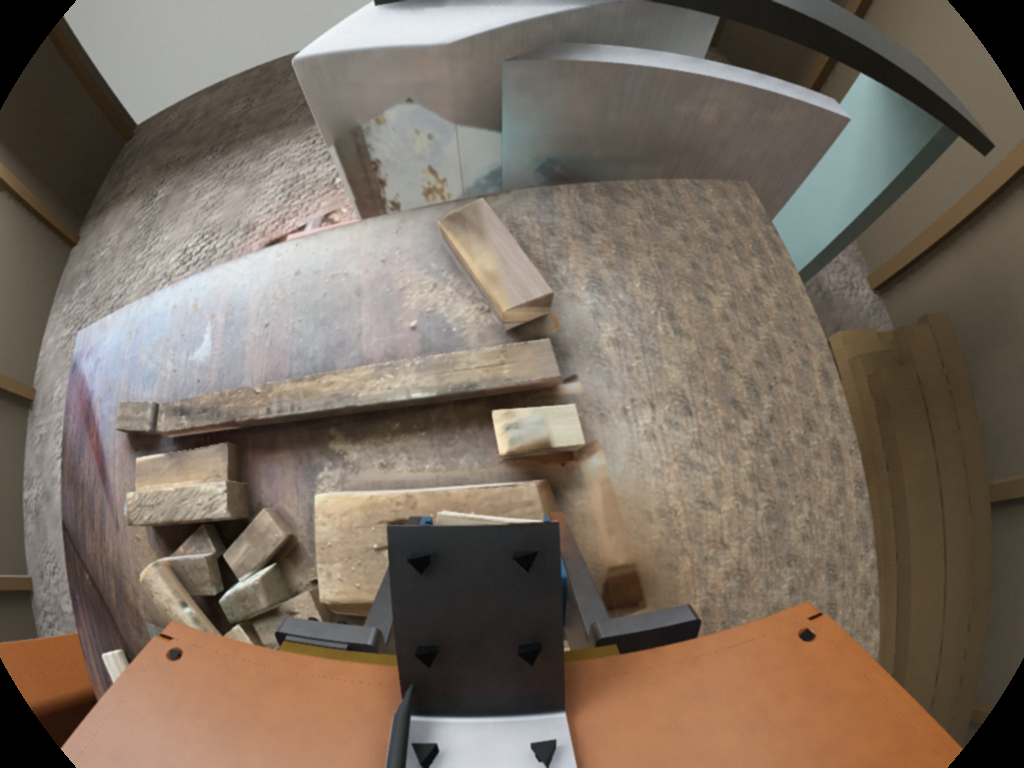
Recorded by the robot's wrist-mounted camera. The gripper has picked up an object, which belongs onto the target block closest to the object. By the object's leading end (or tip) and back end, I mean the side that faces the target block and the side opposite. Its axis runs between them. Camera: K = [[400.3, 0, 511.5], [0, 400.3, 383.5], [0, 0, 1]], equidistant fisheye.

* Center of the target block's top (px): (430,549)
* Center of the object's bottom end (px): (490,544)
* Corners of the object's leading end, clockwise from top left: (442,510), (543,520), (538,575), (436,565)
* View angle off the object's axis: 7°
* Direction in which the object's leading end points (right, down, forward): [-0.03, 0.28, 0.96]
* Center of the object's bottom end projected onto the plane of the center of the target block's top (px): (491,540)
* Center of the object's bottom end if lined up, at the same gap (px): (423,554)
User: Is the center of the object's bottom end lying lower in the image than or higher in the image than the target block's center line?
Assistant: Higher
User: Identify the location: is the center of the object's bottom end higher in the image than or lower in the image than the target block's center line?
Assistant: Higher
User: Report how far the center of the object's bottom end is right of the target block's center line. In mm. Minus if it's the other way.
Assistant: 28.5
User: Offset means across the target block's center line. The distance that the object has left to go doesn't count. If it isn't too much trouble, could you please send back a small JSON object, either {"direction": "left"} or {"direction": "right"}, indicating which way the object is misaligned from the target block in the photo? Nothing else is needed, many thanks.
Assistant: {"direction": "right"}
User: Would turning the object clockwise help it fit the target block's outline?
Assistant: No.
